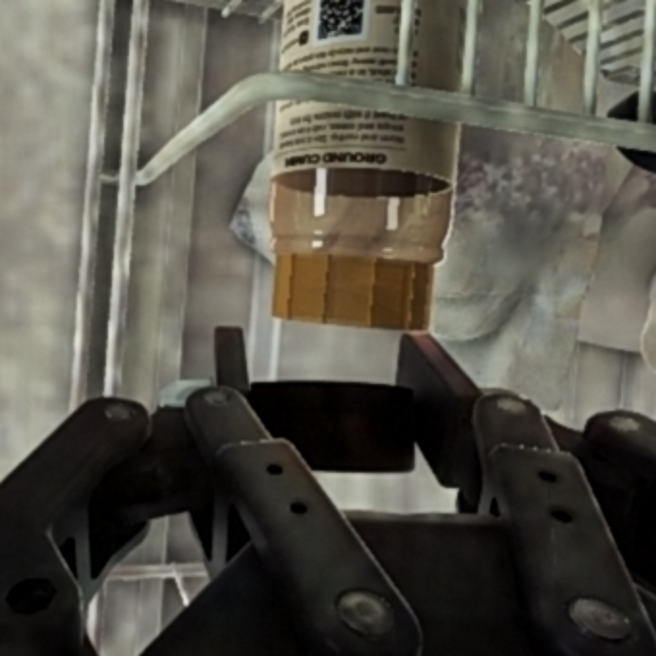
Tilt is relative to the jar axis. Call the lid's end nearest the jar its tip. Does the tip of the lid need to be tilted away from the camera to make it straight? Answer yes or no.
no
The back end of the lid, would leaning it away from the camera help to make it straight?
Yes
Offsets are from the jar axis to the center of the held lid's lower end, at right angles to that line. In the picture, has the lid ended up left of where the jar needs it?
Yes
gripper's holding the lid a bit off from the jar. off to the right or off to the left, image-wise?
to the left
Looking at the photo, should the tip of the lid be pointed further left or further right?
It should be pointed further right.
